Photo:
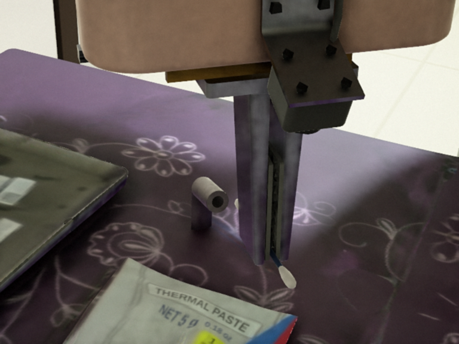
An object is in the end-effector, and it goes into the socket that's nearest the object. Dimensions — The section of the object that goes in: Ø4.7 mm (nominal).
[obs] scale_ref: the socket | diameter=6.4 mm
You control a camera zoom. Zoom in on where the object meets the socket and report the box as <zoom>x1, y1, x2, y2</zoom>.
<zoom>180, 150, 280, 250</zoom>
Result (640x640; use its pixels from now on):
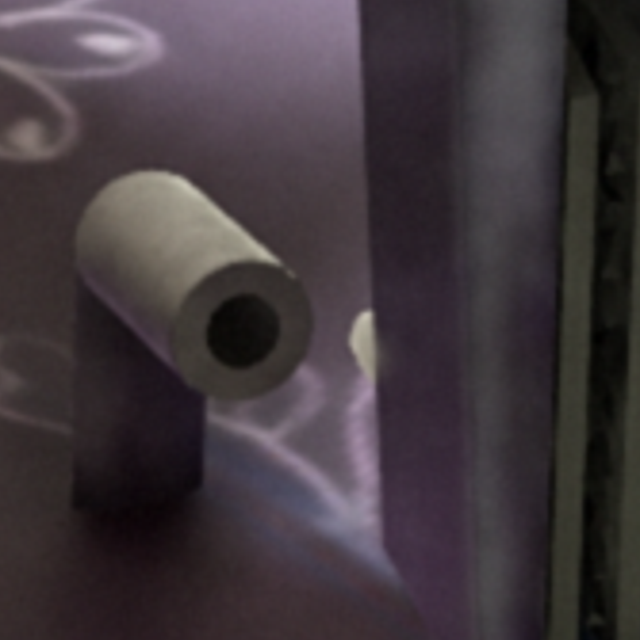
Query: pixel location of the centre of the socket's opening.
(243, 331)
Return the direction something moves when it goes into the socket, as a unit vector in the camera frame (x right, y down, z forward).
[-0.35, -0.28, 0.89]
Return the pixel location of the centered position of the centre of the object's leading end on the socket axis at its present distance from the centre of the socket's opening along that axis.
(314, 398)
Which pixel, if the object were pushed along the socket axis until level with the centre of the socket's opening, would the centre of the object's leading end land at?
(294, 258)
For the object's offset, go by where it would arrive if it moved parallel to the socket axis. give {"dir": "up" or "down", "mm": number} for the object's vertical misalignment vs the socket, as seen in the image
{"dir": "up", "mm": 6}
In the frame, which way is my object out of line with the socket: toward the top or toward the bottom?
top
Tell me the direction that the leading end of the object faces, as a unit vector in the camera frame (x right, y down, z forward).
[-0.28, -0.41, 0.87]
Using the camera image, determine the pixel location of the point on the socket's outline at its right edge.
(280, 326)
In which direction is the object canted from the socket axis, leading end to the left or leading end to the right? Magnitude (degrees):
Hard to tell from this view: probably between 18° left and 16° right. I'd look again from closer, or from another side.
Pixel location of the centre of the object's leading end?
(368, 322)
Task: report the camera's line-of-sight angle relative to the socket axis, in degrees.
27°
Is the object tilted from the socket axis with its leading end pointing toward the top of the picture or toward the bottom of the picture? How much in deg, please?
Hard to tell from this view: probably between 22° up and 12° down. A closer look or another angle would help.
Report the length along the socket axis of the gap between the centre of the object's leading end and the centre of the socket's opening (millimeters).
17 mm
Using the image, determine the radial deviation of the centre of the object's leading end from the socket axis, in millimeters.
7 mm
